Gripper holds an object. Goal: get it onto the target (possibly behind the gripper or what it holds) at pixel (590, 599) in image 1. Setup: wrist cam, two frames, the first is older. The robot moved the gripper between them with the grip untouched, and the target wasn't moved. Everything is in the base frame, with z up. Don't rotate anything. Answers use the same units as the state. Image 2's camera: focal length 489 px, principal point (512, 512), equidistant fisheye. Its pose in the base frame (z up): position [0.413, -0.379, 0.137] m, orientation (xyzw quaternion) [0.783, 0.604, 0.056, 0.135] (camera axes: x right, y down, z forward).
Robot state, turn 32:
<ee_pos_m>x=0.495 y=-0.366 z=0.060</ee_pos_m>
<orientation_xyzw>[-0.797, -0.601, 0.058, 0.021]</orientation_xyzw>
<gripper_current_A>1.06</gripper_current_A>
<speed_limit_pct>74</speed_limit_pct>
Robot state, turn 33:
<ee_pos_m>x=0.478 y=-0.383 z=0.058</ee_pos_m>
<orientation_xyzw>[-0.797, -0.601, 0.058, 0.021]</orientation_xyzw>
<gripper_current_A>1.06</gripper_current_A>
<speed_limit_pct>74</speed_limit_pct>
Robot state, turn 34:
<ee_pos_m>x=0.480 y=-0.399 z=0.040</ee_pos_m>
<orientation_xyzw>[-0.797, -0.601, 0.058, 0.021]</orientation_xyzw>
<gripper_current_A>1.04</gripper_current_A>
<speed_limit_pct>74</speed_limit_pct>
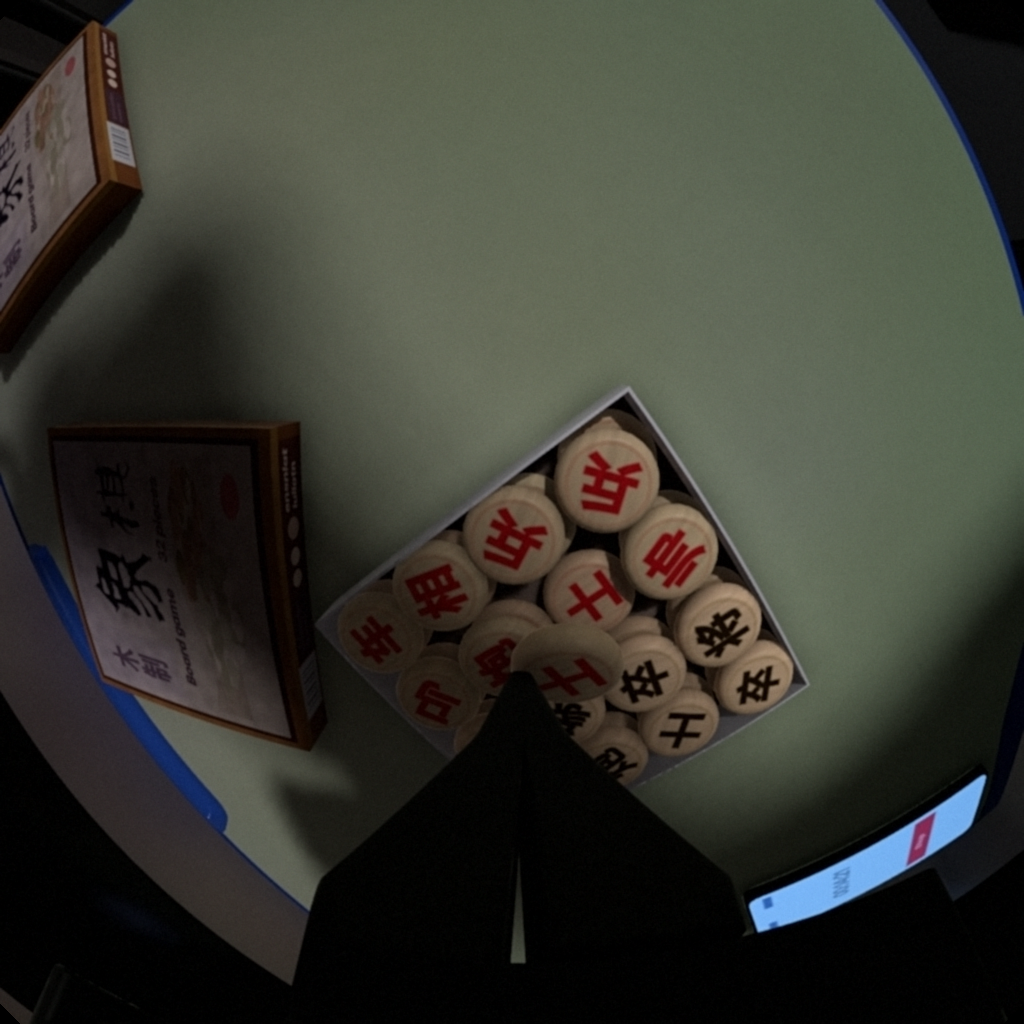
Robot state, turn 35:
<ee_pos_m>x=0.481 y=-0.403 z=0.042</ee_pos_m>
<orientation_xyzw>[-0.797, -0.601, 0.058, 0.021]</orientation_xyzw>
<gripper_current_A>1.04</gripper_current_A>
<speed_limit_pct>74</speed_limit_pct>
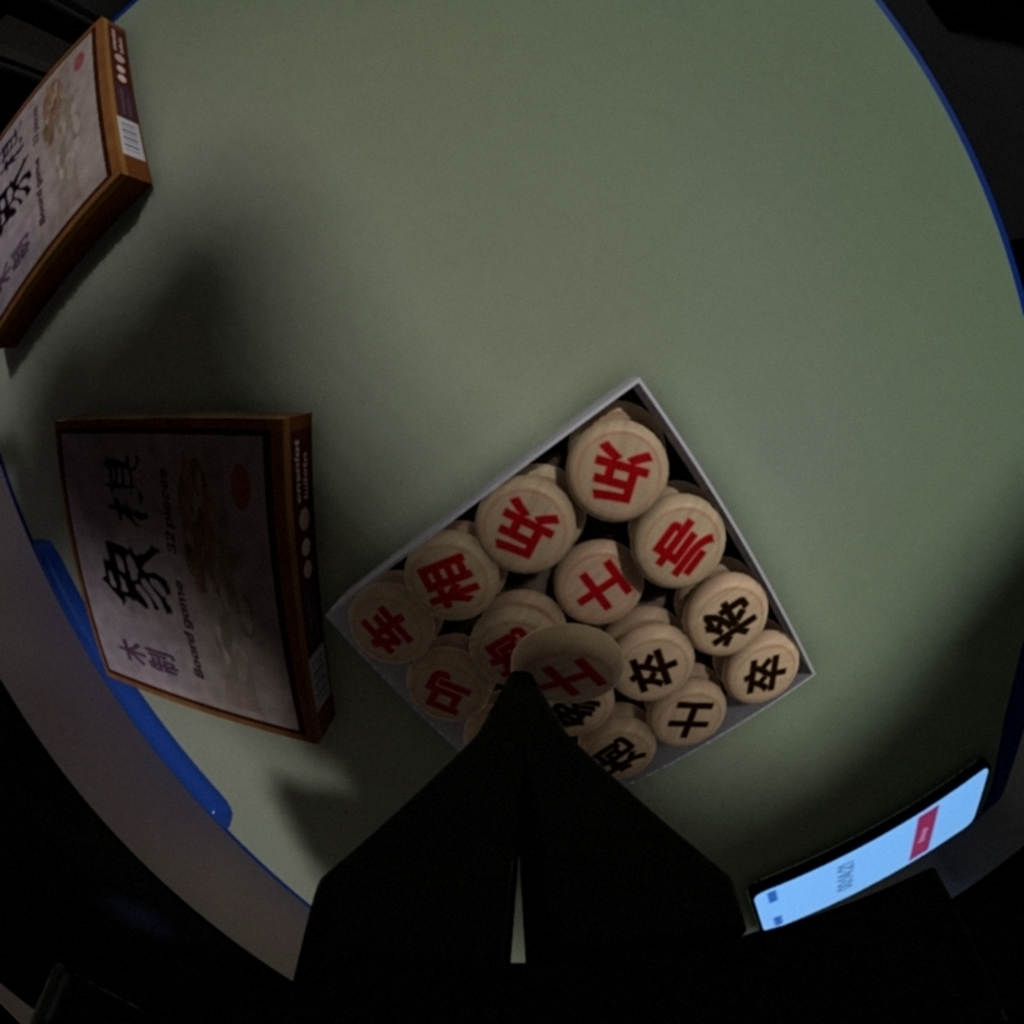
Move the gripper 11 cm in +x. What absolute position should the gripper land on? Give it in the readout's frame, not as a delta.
x=0.591 y=-0.403 z=0.042
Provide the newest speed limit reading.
74%
